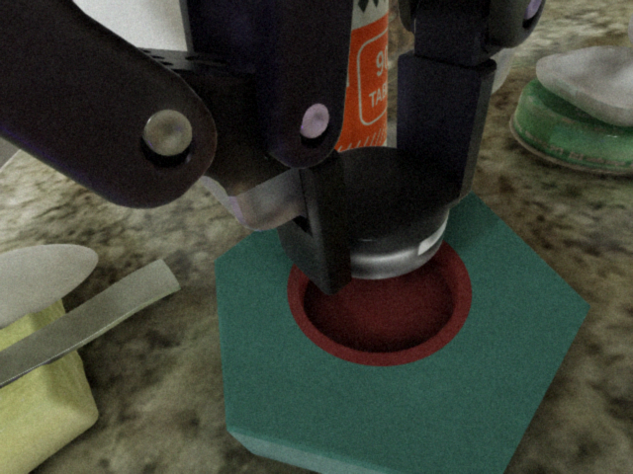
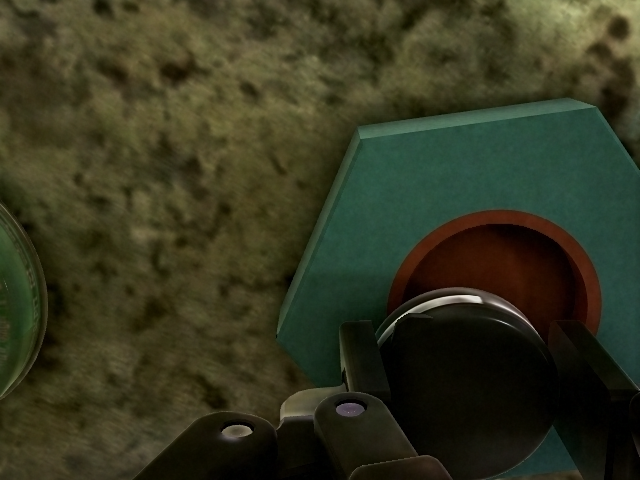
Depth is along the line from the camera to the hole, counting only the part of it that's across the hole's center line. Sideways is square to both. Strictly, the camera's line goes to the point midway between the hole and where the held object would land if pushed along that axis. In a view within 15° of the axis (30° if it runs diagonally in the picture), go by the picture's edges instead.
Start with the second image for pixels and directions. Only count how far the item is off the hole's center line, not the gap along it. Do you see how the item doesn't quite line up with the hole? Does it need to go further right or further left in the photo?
It needs to go further right.
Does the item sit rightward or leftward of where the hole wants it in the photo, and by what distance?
Leftward, 13.5 mm
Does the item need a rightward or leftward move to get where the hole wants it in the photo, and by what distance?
Rightward, 13.5 mm
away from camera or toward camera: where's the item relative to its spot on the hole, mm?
away from camera, 6.0 mm
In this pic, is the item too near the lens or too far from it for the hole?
Too far
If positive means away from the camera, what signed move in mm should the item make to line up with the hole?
-6.0 mm
